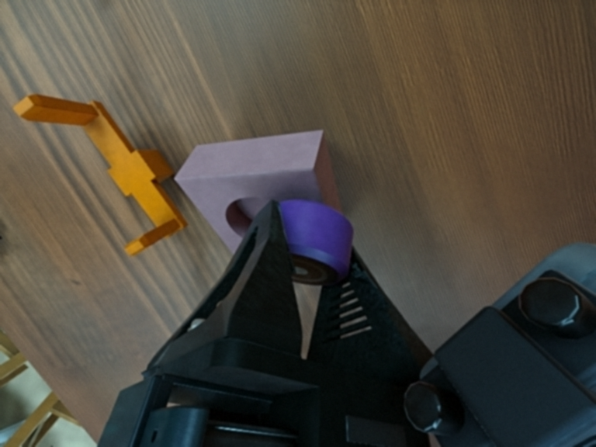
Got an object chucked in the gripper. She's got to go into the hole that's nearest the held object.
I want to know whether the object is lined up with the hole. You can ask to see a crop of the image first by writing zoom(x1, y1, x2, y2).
zoom(140, 60, 470, 390)
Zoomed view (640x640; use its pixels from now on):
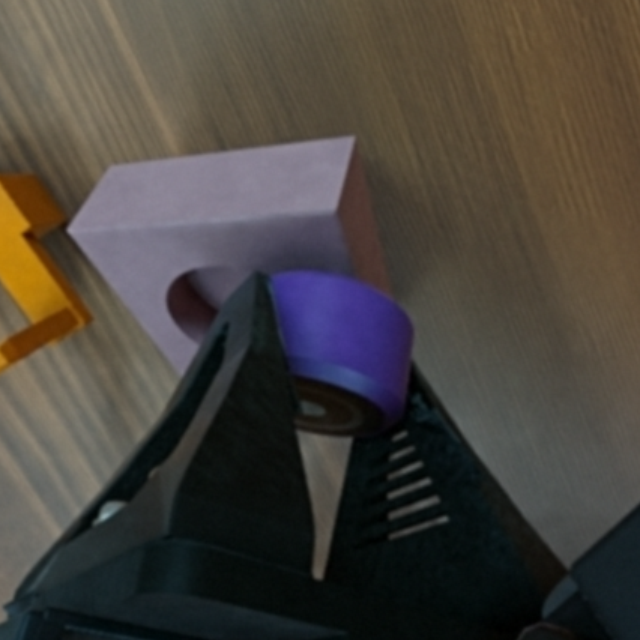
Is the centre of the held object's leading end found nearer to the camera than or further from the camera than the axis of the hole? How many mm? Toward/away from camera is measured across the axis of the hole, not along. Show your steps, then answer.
Leading end at (328, 313), hole at (243, 322)
Gap along the axis ≈ 3.2 mm
Pushed straight in, it lands at (331, 304)
Its miss has a component of 41.3 px nearer to the camera
Scale that way ≈ 2.08 px/mm
Offset = 41.3 / 2.08 = 19.9 mm
So: 19.9 mm nearer
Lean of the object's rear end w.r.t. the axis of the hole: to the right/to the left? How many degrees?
1° right
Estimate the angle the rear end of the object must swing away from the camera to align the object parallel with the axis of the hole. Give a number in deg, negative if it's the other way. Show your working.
If it were straight, the object would be seen about 53° from end-on
It's seen about 61° from end-on
Its rear end leans 61 - 53 = 8° further from the camera, so its leading end points nearer to the camera
So: -8
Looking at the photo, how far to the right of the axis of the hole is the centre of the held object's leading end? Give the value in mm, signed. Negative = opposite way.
22.4
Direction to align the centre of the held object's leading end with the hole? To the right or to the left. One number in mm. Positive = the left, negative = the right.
22.4
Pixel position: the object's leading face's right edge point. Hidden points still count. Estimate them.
(405, 335)
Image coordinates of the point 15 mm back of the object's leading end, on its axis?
(317, 364)
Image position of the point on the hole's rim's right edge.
(320, 344)
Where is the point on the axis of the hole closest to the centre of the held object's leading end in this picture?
(240, 330)
